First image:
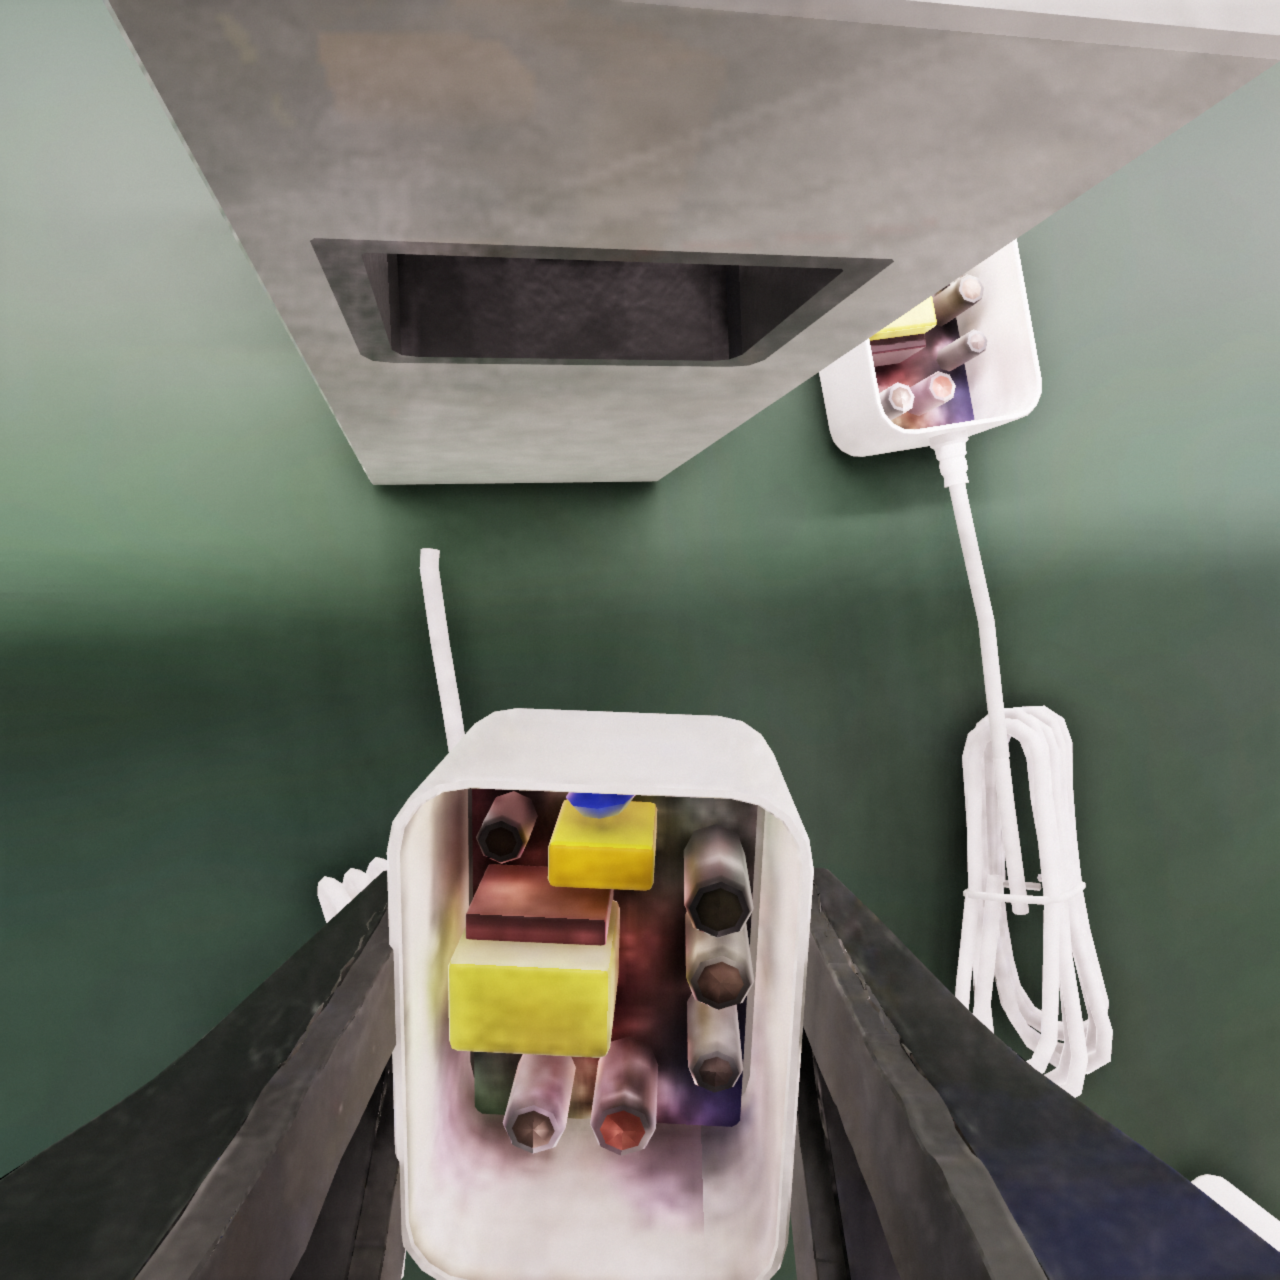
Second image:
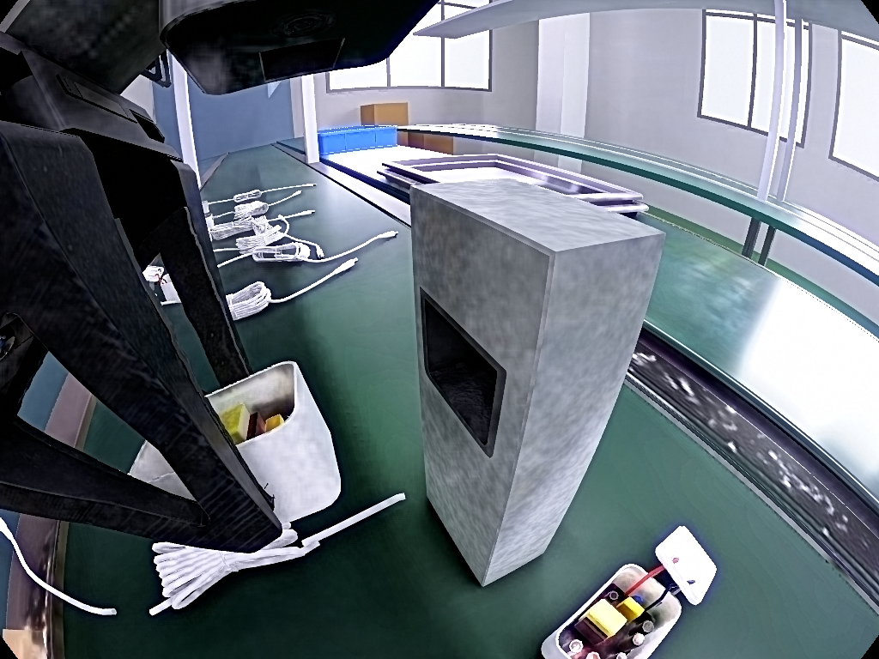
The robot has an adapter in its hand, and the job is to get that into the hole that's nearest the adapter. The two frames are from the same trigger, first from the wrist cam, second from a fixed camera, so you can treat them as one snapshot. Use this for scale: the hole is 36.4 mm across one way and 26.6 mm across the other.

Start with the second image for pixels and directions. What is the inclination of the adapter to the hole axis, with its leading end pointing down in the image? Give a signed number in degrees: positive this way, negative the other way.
-6

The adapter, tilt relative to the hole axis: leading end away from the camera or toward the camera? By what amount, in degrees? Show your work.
If it were straight, the adapter would be seen about 90° from end-on
It's seen about 99° from end-on
Its back end leans 99 - 90 = 9° away from the camera, so its leading end points toward the camera
=> toward, 9°

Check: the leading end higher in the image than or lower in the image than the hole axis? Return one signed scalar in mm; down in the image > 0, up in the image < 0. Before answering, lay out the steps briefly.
Leading end at [319, 422], hole at [455, 371]
Gap along the axis ≈ 37.1 mm
Pushed straight in, it lands at [456, 378]
Its miss has a component of 6.6 px down in the image
Scale that way ≈ 3.77 px/mm
Offset = 6.6 / 3.77 = 1.8 mm
=> 1.8

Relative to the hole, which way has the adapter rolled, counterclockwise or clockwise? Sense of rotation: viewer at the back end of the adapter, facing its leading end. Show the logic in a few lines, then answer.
Across its leading end, its midline runs from [297, 381] to [340, 457]
Matched to the hole, that would run from [298, 388] to [338, 450]
So it's rolled about 14° counterclockwise
=> counterclockwise

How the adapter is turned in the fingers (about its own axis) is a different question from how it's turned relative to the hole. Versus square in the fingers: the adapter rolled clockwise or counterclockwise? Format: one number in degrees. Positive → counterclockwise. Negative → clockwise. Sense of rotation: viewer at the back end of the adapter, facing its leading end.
3

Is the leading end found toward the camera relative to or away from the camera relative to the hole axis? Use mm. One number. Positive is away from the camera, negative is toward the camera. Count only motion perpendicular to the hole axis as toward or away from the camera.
0.8

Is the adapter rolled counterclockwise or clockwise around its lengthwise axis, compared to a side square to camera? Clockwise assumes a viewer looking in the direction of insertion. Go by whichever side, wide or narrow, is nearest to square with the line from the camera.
clockwise
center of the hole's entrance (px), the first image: [589, 317]
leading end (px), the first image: [610, 735]
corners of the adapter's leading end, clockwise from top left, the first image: [481, 695], [756, 706], [781, 788], [418, 774]
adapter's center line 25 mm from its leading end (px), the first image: [605, 984]
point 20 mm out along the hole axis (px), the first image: [598, 545]
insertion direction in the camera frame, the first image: [-0.04, -1.00, -0.03]
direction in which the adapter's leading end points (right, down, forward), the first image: [0.03, -0.98, -0.20]
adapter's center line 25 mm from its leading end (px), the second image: [233, 458]
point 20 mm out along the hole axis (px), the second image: [383, 394]
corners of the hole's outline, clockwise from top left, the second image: [424, 298], [497, 371], [487, 450], [427, 371]
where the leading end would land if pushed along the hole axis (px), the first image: [593, 324]

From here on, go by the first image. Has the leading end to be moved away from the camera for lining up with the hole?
no

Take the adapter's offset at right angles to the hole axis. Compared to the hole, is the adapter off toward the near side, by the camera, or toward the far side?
Toward the far side, 1.9 mm.

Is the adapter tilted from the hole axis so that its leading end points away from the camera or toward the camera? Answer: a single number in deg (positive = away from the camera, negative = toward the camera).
-10
